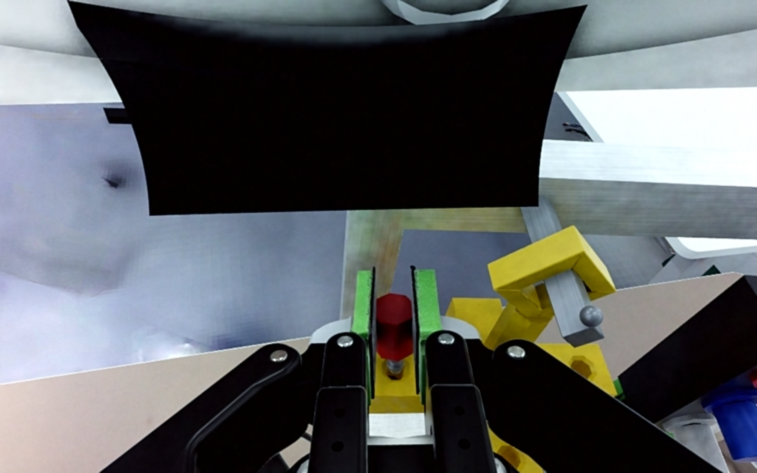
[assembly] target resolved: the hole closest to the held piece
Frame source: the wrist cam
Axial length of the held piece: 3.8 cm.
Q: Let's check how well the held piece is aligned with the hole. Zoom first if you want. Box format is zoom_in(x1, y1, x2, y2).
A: zoom_in(340, 300, 440, 400)
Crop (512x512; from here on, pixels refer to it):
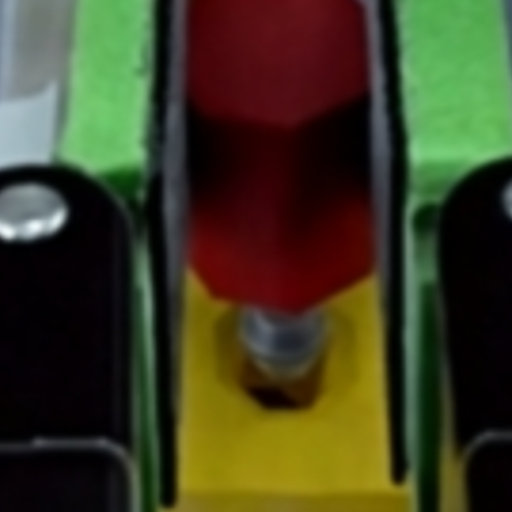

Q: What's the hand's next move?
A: Tilt the held piece's top 11.5 deg right and 9.7 deg closer to the camera, pivoting on its bottom. Move the held piece 0.0021 m farther from the camera. Then slide it straight in.
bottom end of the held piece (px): x=284, y=364
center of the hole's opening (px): x=286, y=350
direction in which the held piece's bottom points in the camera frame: [0.05, 0.79, 0.61]
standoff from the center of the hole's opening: 0.0020 m
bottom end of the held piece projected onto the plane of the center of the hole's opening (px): x=281, y=374
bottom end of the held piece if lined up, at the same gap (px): x=289, y=340
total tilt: 15.0 deg
